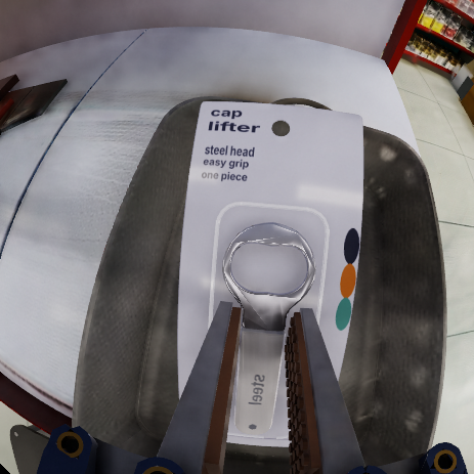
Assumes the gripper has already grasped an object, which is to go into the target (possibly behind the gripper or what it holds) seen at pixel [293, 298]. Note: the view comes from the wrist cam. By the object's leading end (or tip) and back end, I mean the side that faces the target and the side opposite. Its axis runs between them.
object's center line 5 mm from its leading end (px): (265, 306)
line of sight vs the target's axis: 14.2°
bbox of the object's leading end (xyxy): [182, 102, 361, 445]
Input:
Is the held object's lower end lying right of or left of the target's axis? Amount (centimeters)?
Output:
2.04 cm left
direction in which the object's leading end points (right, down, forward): [0.03, 0.08, 1.00]
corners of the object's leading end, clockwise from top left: (201, 102), (361, 116), (319, 445), (182, 432)
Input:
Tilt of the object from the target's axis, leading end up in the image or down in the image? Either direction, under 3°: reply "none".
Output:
up
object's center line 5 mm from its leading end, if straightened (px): (267, 301)
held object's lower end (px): (265, 302)
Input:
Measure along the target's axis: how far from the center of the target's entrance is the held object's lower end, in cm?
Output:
Hard to tell when looking along the axis: about 3.00 to 4.50 cm. A look from the side would help.
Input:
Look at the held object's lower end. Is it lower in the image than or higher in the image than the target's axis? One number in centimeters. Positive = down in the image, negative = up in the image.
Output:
0.65
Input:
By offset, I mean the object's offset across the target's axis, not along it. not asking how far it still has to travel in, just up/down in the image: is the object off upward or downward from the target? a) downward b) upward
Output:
a
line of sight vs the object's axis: 16.3°
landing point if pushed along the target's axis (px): (256, 310)
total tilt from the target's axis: 22.9°
